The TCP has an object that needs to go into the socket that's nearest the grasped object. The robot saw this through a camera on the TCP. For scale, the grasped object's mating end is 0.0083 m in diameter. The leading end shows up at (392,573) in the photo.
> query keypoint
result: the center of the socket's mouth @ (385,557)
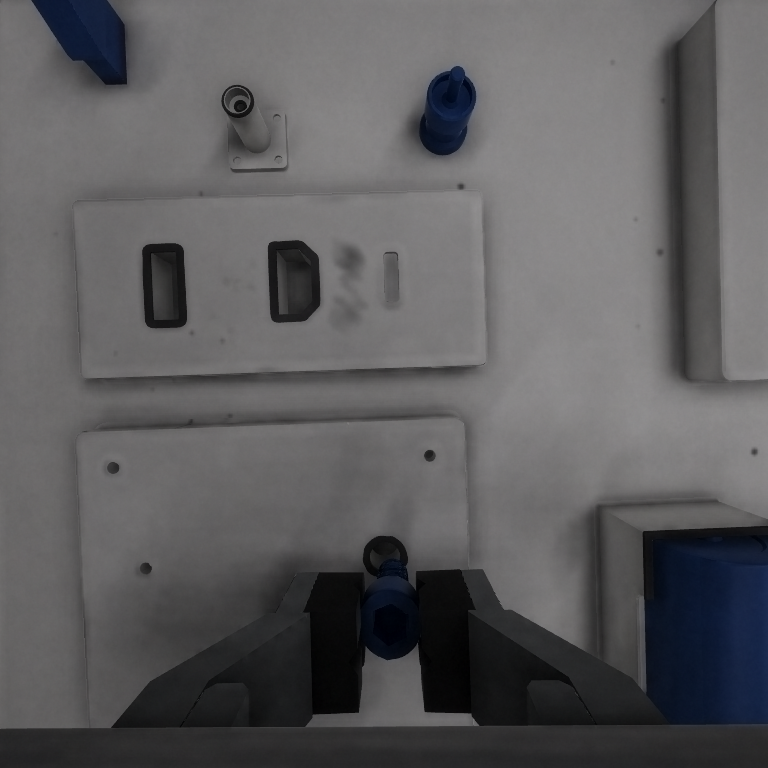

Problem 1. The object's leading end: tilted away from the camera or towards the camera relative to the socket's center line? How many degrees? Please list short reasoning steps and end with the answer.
If it were straight, the object would be seen about 29° from end-on
It's seen about 18° from end-on
Its tail end leans 29 - 18 = 11° towards the camera, so its leading end points away from the camera
Answer: Away, 11°

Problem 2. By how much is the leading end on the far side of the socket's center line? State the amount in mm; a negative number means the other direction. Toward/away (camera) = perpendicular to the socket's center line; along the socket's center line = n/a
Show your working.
Leading end at (392,573), socket at (385,557)
Gap along the axis ≈ 5.4 mm
Pushed straight in, it lands at (392,563)
Its miss has a component of 6.8 px away from the camera
Scale that way ≈ 3.43 px/mm
Offset = 6.8 / 3.43 = 2.0 mm
Answer: +2.0
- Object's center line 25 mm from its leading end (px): (390,615)
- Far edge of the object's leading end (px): (393,590)
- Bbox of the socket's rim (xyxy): [369, 542, 400, 572]
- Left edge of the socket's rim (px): (369,558)
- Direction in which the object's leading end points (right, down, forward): [0.04, 0.17, 0.98]
